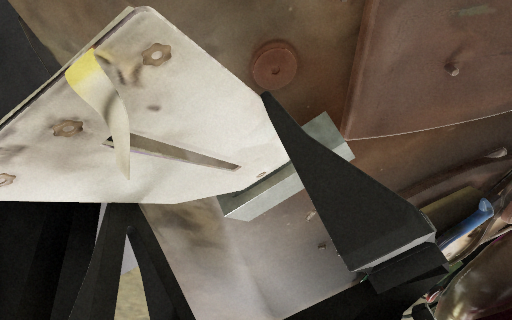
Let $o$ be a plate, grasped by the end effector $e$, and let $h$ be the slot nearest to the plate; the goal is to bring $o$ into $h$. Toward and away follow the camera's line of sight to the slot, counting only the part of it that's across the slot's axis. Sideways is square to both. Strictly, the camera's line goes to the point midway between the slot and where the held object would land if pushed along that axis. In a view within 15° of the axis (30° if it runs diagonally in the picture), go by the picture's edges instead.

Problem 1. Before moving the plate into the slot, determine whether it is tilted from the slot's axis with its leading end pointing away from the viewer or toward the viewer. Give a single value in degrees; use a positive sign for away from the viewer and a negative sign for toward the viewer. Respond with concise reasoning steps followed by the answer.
Leading end at [266, 174]
50 mm back along its center line: [236, 168]
If it were straight, that would be at [231, 155]
The difference has a component of 9.8 px toward the viewer
At about 1.54 px/mm, that's 9.8 / 1.54 = 6.4 mm
Its back end leans asin(6.4 / 50) = 7° that way, so its leading end points away from the viewer
Answer: 7
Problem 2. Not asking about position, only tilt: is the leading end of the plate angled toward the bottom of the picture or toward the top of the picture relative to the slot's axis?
up
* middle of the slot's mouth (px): [268, 175]
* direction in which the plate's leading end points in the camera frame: [0.36, 0.10, 0.93]
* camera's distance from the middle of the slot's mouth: 23.2 cm
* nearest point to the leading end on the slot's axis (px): [266, 175]
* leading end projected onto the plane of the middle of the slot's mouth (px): [267, 174]
